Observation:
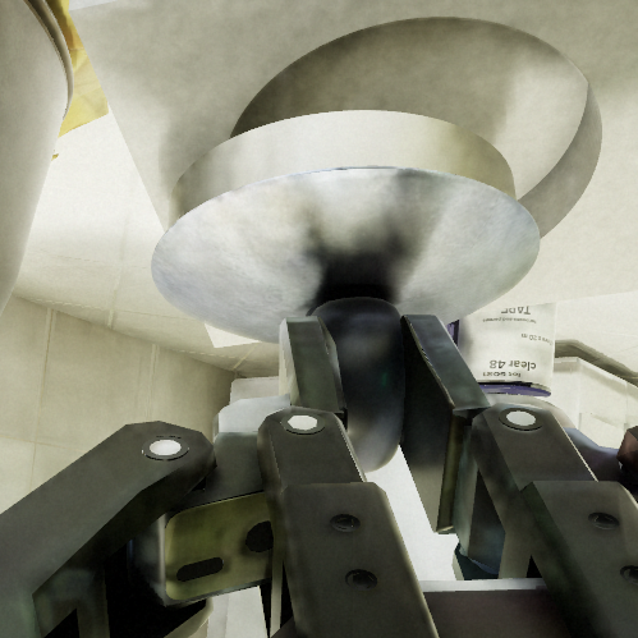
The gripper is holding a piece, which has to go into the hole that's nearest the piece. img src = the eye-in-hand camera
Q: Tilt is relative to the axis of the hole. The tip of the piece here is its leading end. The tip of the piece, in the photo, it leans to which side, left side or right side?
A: right

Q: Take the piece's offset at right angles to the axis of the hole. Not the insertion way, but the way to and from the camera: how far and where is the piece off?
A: 10.0 mm too close to the camera

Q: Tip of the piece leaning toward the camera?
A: Yes

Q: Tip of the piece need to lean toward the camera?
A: No

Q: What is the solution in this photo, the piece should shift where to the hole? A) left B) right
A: B

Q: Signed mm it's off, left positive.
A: 14.6 mm

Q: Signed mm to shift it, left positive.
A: -14.6 mm
